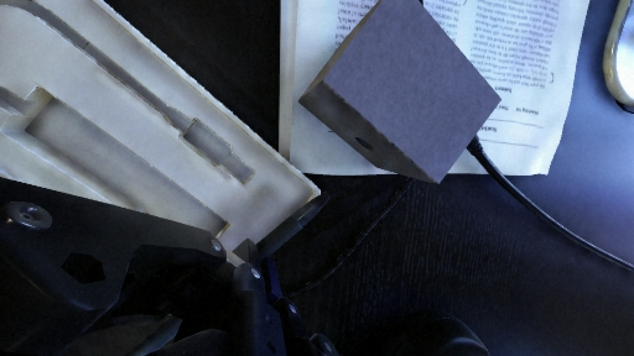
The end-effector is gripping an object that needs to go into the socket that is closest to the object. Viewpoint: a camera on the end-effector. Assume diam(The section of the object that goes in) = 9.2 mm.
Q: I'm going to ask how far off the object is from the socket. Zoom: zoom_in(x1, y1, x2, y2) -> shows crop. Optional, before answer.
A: zoom_in(250, 90, 410, 250)
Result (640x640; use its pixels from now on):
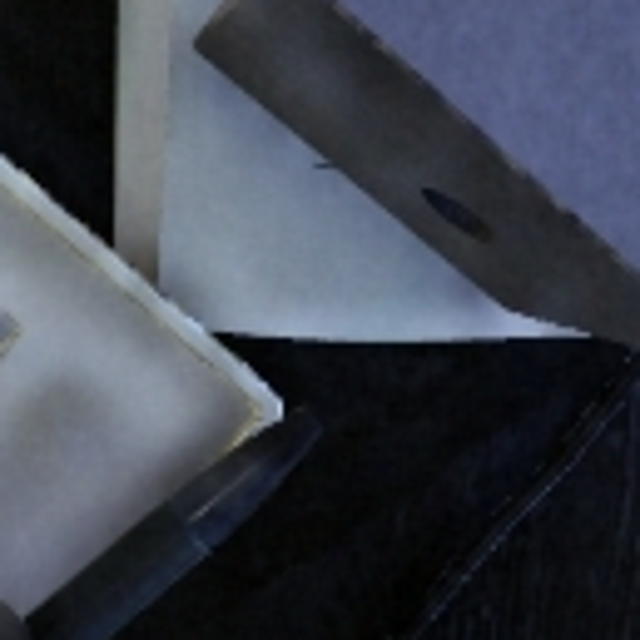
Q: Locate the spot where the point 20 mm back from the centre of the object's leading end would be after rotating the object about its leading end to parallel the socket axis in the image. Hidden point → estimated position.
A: (223, 539)
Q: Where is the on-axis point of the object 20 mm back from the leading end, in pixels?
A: (198, 515)
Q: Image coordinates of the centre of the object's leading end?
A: (314, 416)
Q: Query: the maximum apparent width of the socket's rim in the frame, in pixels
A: 95
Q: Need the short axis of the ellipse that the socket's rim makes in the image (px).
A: 22
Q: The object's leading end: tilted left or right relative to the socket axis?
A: Right
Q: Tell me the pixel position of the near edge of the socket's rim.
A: (466, 208)
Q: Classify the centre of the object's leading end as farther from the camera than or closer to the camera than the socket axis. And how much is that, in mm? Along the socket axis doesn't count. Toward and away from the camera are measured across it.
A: Hard to tell from this view: probably between 5 mm closer and 8 mm farther. I'd look again from closer, or from another side.
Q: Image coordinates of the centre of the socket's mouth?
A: (460, 217)
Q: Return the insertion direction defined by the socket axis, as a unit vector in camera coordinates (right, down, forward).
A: [0.60, -0.80, 0.00]
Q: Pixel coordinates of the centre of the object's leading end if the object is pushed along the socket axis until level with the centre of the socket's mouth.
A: (463, 216)
